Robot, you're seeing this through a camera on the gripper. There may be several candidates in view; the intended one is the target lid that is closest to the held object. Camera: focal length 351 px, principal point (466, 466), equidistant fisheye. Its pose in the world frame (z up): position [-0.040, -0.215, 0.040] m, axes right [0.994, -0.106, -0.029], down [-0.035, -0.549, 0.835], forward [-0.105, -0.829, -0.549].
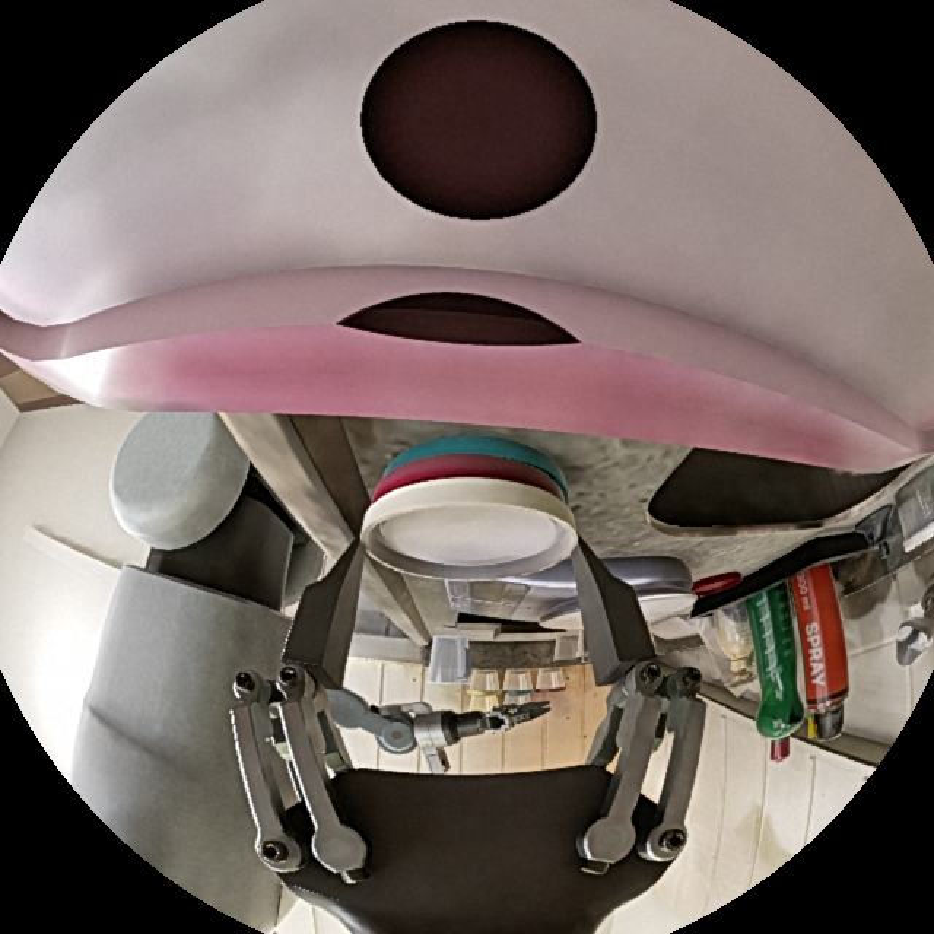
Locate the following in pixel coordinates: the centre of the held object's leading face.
(469, 531)

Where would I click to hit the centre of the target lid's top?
(468, 526)

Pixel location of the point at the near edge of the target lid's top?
(469, 473)

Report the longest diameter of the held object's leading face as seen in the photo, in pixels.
208 px

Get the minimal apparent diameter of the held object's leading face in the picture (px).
87 px

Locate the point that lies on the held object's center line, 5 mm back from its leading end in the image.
(469, 543)

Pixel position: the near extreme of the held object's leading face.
(471, 475)

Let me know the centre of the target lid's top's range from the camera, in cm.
14.6 cm

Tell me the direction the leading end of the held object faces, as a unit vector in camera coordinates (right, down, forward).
[0.00, -0.83, 0.56]

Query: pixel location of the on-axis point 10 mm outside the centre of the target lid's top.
(467, 549)

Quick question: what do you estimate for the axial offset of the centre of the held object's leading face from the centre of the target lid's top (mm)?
5.4 mm

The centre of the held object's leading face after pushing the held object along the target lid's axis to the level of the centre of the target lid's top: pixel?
(469, 518)

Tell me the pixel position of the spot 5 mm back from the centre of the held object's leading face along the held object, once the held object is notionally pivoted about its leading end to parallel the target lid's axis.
(469, 543)

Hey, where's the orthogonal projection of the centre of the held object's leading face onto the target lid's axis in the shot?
(467, 538)

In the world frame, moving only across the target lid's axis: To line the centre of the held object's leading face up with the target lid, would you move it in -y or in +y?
-y

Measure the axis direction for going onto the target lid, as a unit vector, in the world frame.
[0.00, 0.00, -1.00]

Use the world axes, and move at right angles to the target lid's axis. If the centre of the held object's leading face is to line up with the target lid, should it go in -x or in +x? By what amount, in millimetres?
-x, 1.3 mm

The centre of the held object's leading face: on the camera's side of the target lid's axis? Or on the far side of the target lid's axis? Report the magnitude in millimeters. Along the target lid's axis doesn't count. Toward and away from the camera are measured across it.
camera's side, 7.6 mm

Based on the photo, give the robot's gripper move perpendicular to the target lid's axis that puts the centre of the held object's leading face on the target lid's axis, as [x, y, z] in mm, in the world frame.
[-1.3, -7.5, 0.0]

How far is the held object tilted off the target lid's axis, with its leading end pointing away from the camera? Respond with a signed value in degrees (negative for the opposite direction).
+1

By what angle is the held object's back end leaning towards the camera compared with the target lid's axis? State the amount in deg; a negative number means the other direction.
+1
